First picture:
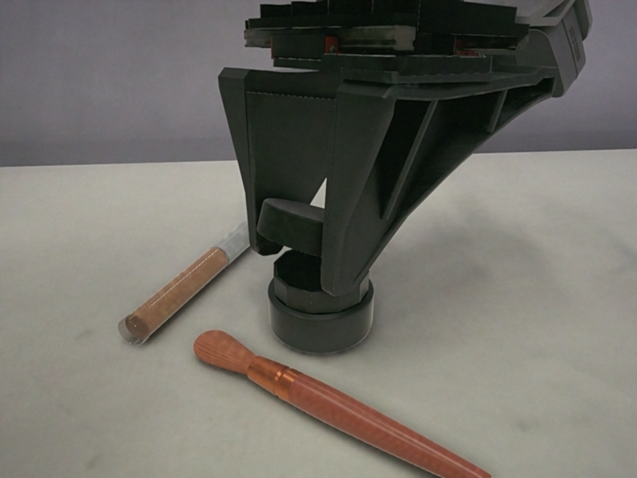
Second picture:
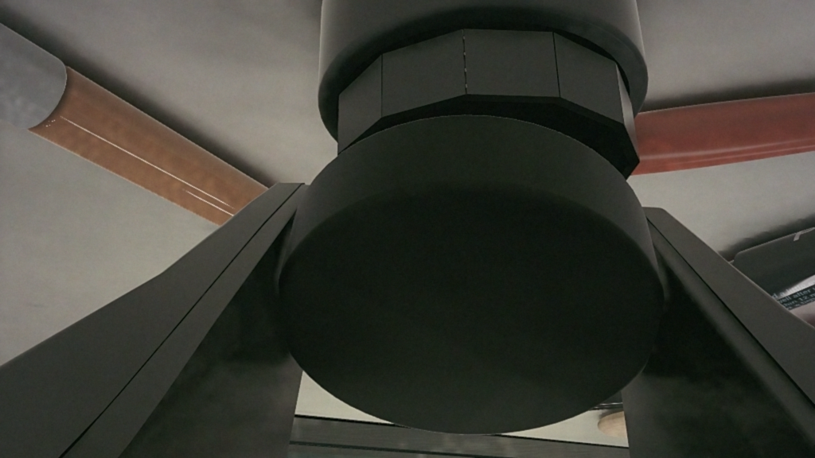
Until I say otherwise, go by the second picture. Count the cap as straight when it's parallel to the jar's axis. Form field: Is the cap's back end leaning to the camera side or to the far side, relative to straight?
The back end leans 23° to the camera side.

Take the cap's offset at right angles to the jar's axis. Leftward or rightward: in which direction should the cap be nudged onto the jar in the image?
Rightward

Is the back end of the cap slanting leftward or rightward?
It slants leftward.

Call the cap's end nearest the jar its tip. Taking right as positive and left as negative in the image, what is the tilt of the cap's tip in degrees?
2°

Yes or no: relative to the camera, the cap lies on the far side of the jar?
Yes

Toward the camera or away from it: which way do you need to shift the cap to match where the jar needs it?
Toward
